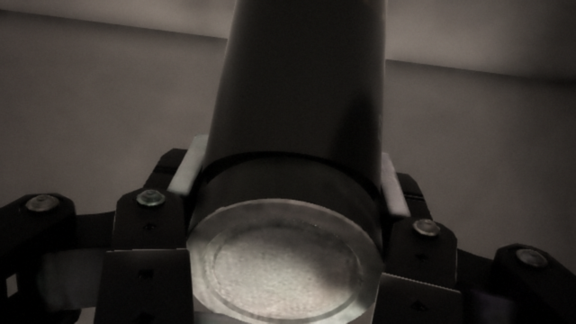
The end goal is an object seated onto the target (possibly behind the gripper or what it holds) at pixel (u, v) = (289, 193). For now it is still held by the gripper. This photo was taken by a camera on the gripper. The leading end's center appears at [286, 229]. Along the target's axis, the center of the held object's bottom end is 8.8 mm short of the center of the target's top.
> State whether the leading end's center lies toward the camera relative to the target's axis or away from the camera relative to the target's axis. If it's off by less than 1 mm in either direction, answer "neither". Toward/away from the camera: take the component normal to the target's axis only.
neither
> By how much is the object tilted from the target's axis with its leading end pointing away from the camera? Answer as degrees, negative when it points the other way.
24
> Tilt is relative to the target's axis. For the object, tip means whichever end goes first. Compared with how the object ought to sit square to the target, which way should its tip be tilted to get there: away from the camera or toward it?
Toward it
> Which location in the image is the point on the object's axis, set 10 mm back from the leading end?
[281, 265]
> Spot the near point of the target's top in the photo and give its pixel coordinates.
[294, 152]
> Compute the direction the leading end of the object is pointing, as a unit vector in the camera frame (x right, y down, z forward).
[0.08, -0.63, 0.78]
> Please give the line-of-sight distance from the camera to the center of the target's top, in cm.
12.5 cm
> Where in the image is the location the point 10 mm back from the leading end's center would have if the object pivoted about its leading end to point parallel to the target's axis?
[280, 274]
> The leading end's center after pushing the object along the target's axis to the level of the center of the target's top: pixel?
[290, 193]
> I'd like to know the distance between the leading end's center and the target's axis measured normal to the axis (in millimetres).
0.6 mm
